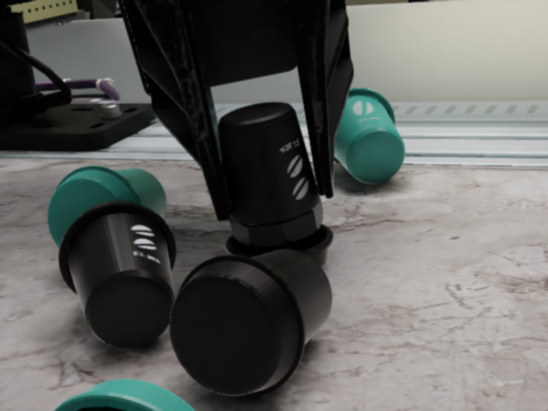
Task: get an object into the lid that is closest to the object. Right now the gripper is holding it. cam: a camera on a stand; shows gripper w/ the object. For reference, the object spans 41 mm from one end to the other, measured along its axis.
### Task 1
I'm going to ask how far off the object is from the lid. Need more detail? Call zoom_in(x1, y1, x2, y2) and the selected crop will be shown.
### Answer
zoom_in(170, 50, 430, 310)
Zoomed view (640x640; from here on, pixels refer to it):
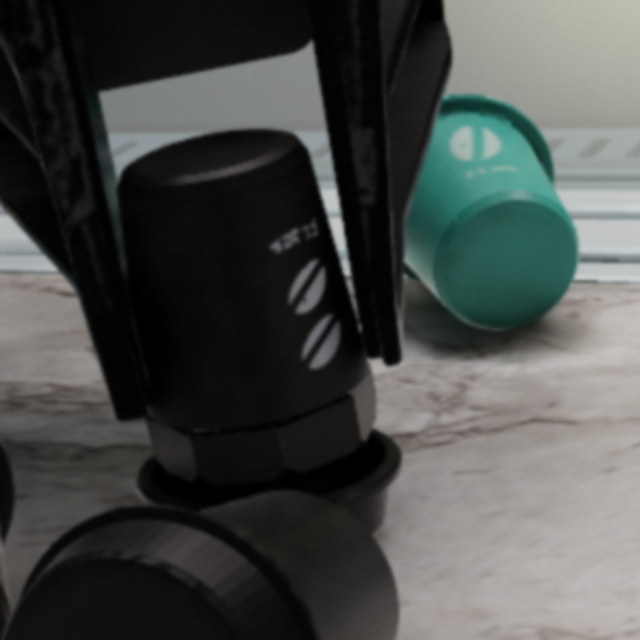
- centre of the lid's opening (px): (268, 461)
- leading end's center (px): (268, 439)
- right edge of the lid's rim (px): (386, 449)
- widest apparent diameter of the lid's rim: 236 px
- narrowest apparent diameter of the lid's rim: 82 px
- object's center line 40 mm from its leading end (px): (210, 160)
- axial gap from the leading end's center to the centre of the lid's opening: 3.2 mm
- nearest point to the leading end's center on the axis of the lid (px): (265, 440)
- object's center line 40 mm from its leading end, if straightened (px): (238, 153)
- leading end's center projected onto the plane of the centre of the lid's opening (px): (271, 461)
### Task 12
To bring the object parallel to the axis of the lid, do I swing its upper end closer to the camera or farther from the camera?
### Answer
farther
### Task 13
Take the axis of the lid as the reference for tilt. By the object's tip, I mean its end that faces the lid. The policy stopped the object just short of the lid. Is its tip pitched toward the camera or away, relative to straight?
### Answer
Its tip is pitched away from the camera.
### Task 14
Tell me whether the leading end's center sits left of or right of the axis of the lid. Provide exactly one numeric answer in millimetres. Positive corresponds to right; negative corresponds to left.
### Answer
0.4
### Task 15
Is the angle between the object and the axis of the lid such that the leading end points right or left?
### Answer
right
